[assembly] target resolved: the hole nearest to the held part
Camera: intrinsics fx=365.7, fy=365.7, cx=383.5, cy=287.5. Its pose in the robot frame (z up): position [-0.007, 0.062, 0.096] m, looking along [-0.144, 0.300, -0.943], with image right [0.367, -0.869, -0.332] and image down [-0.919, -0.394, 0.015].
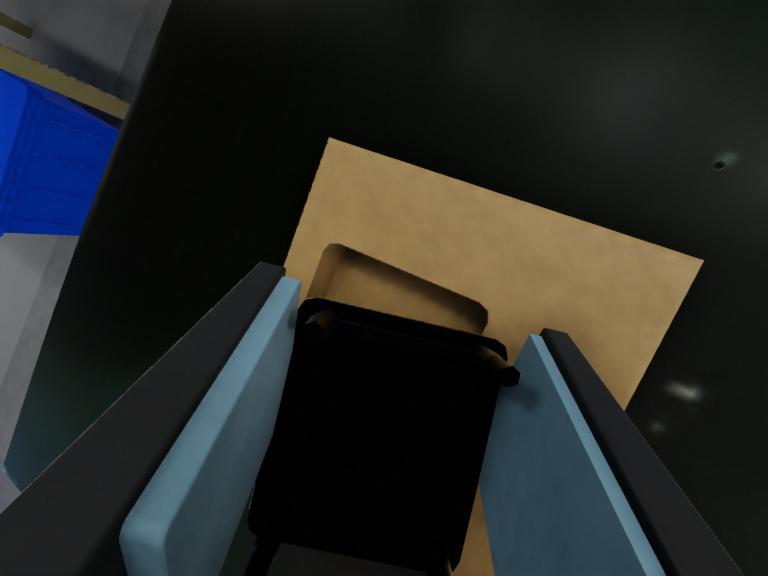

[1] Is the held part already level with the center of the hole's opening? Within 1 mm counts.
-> no

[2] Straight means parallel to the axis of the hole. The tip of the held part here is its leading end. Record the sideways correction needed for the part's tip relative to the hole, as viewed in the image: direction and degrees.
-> Right, 22°

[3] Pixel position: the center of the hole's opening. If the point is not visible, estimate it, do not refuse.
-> (367, 361)

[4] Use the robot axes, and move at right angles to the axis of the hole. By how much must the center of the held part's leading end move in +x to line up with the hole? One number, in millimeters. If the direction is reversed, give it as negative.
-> +4.7

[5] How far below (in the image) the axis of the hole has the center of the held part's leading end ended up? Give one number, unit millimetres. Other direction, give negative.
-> +8.9

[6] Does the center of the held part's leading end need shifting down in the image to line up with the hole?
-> no

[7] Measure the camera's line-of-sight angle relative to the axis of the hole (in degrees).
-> 25

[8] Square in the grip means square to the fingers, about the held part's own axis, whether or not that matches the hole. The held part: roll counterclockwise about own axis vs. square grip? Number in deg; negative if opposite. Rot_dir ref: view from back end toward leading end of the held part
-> -1

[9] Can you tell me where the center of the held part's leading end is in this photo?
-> (378, 431)

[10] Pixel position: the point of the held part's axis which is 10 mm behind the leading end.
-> (380, 456)

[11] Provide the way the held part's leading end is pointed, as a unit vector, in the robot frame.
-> [-0.16, 0.34, -0.93]

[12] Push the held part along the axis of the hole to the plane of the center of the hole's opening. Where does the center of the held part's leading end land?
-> (404, 403)

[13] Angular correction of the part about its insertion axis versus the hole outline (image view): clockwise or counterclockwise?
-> clockwise

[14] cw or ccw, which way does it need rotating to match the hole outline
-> cw

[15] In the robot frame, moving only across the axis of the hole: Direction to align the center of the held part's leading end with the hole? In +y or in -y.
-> +y

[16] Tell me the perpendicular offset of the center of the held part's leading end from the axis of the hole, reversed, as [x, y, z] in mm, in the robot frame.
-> [4.7, 11.9, 0.0]

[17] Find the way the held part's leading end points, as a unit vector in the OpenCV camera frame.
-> [-0.04, 0.00, 1.00]

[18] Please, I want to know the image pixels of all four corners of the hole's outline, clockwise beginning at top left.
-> (327, 237), (493, 308), (410, 494), (266, 403)

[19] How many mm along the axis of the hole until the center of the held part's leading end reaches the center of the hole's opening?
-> 17.0 mm
